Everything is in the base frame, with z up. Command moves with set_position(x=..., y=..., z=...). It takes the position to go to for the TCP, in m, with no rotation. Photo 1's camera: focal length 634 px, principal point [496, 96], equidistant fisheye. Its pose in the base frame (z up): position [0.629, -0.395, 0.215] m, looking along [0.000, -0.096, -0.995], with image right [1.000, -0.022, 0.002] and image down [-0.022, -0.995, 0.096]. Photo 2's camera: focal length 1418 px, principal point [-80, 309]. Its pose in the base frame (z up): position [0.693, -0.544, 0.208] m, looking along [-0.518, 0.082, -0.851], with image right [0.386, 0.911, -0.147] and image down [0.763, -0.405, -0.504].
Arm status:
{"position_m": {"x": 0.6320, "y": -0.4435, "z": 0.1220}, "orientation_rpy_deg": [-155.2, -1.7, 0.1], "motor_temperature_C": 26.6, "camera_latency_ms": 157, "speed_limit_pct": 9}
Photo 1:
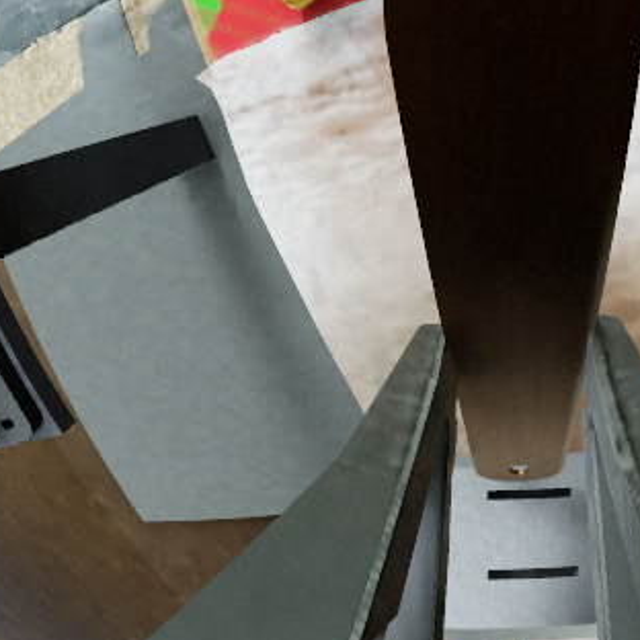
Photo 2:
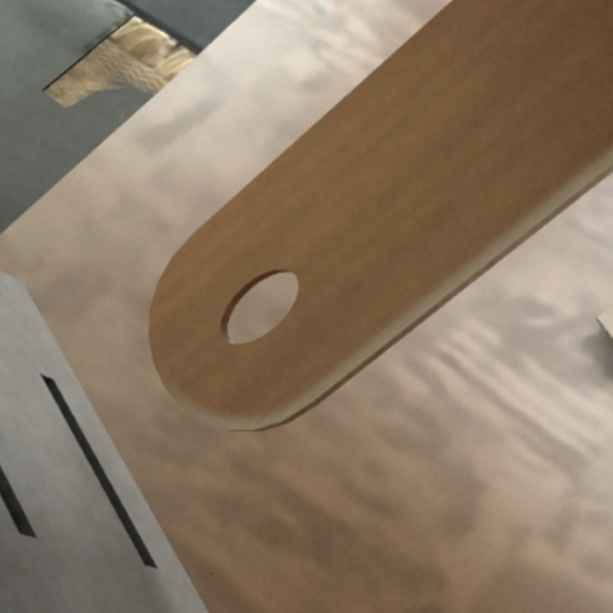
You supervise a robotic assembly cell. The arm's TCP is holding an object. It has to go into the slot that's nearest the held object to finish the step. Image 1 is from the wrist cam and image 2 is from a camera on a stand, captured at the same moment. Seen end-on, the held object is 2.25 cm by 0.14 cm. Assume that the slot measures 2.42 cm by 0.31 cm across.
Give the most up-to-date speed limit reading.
9%
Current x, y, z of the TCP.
{"x": 0.6320, "y": -0.4435, "z": 0.1220}
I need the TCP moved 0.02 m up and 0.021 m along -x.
set_position(x=0.6110, y=-0.4435, z=0.1420)
